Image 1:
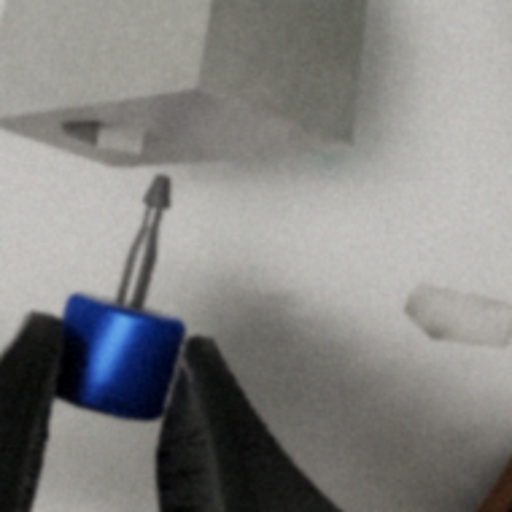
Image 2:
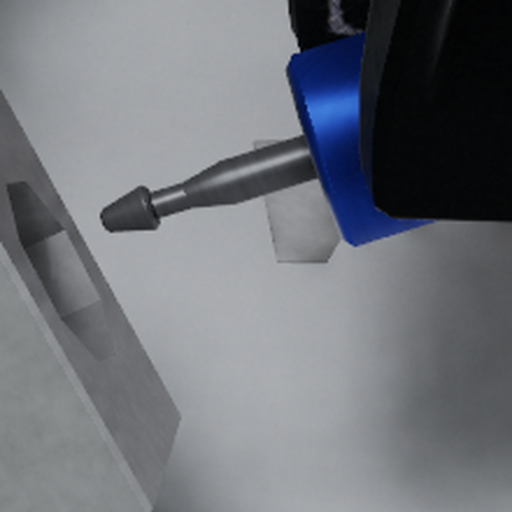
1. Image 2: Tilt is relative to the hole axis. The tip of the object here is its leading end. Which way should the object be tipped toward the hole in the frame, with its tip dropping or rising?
dropping
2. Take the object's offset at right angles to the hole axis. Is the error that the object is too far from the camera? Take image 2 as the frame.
Yes
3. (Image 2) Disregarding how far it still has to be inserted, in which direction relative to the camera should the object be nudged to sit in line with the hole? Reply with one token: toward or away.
toward
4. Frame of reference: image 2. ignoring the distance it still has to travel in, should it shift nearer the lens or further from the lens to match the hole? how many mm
nearer the lens, 7.8 mm
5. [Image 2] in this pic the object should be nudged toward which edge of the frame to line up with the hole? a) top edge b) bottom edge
b
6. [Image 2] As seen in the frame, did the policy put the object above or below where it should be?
Above
